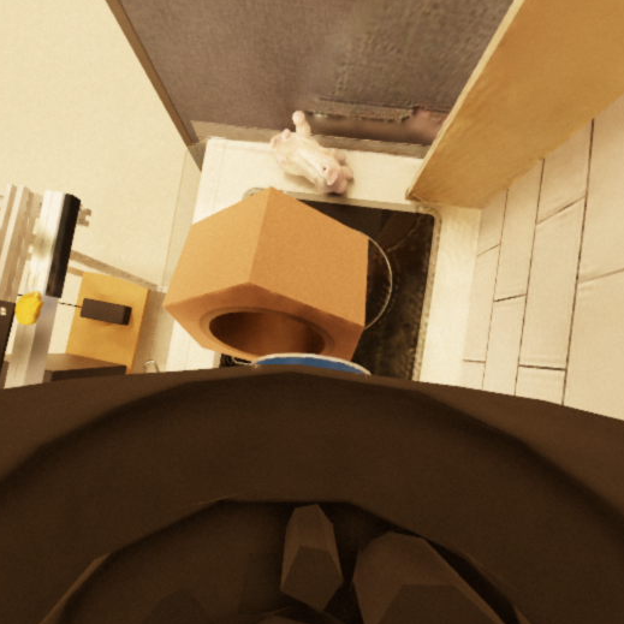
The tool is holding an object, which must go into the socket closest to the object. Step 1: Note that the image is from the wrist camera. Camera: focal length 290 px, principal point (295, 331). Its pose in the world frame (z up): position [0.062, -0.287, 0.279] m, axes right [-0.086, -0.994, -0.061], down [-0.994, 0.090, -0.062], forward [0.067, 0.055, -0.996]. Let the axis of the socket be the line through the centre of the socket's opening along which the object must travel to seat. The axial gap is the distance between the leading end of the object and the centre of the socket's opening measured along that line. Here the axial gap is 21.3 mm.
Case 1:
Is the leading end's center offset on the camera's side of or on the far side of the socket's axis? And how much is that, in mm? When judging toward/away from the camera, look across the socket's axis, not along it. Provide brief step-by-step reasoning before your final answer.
Leading end at (309, 374), socket at (267, 339)
Gap along the axis ≈ 21.3 mm
Pushed straight in, it lands at (314, 338)
Its miss has a component of 7.9 px towards the camera
Scale that way ≈ 0.63 px/mm
Offset = 7.9 / 0.63 = 12.5 mm
So: 12.5 mm to the camera's side

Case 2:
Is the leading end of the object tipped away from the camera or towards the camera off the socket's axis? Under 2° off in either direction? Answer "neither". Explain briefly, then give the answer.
If it were straight, the object would be seen about 74° from end-on
It's seen about 73° from end-on
Its back end leans 74 - 73 = 1° towards the camera, so its leading end points away from the camera
So: neither

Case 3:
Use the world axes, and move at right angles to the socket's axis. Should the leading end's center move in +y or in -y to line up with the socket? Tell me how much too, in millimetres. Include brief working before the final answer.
Move right ≈ -27.2 mm, along [-0.24, -0.97, -0.08]
Move away from the camera ≈ 12.6 mm, along [-0.32, 0.16, -0.93]
y: -27.2 × -0.97 + 12.6 × 0.16 = 28.4 mm
So: 28.4 mm +y

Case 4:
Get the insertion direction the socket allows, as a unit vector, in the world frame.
[0.92, -0.19, -0.35]

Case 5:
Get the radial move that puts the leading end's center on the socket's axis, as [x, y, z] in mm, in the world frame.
[2.4, 28.3, -9.4]

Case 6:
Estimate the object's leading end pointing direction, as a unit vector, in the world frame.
[0.91, -0.17, -0.37]
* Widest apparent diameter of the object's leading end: 123 px
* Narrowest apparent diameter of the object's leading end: 37 px
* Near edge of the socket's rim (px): (266, 313)
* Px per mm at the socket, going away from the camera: 0.6
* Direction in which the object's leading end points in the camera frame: [0.11, -0.90, 0.42]
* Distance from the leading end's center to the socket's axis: 29.9 mm
